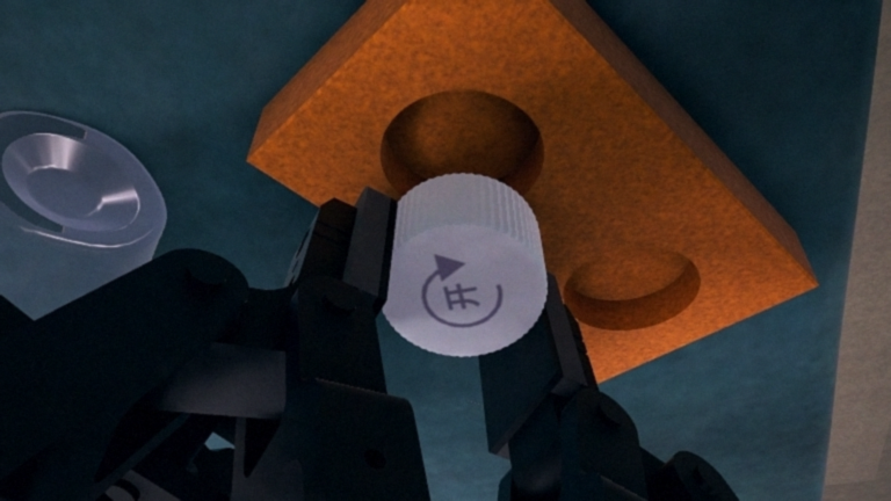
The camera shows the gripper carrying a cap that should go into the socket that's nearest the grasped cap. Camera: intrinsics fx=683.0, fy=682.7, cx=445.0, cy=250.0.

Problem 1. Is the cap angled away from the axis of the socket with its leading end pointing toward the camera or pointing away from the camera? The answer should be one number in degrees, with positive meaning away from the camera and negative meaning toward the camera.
14

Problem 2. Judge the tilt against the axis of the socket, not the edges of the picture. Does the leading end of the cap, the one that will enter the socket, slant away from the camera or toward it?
away

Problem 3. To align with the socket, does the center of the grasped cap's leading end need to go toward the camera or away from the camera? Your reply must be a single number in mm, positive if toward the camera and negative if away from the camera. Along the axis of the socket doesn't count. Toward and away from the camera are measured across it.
4.0

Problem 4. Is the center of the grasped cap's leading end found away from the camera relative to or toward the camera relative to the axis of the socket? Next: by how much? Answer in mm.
4.0 mm away
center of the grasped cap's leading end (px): [461, 241]
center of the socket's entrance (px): [462, 159]
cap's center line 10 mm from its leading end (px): [462, 269]
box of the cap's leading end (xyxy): [384, 172, 539, 302]
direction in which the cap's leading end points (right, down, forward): [0.02, -0.55, 0.83]
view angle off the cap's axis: 33 deg
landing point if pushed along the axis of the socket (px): [462, 172]
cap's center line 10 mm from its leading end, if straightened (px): [461, 278]
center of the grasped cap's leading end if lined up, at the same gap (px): [461, 227]
